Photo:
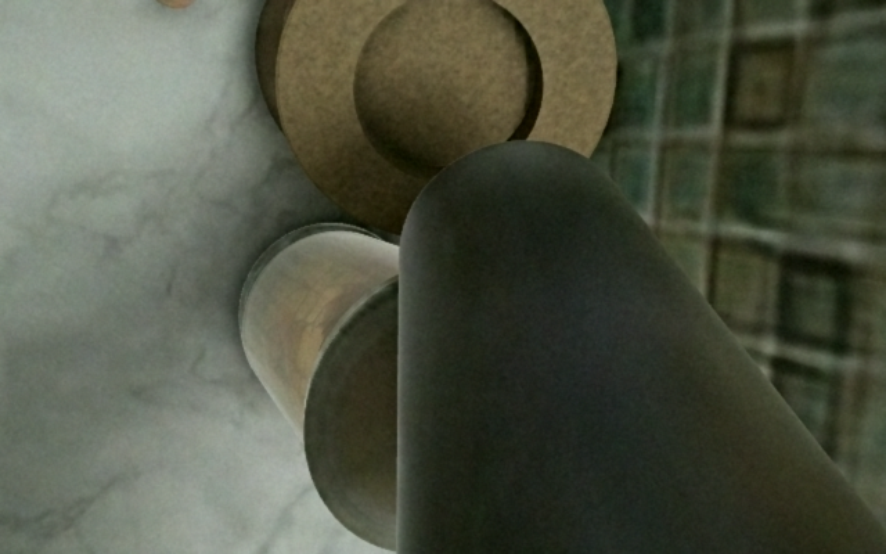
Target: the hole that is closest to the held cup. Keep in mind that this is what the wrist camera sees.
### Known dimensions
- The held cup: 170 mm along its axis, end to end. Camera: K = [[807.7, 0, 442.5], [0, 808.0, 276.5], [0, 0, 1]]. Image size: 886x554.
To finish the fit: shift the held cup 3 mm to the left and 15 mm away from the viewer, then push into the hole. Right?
No. That move goes the wrong way. Shift the held cup 3 mm to the left and 15 mm toward the viewer. Then guide it straight in.
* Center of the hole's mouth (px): (449, 93)
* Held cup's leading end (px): (515, 251)
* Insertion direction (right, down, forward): [-0.11, -0.55, 0.83]
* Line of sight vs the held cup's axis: 32.4°
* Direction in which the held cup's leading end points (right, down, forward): [-0.10, -0.53, 0.84]
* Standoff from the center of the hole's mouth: 98 mm
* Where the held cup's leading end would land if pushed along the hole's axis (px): (469, 123)
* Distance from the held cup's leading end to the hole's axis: 15 mm
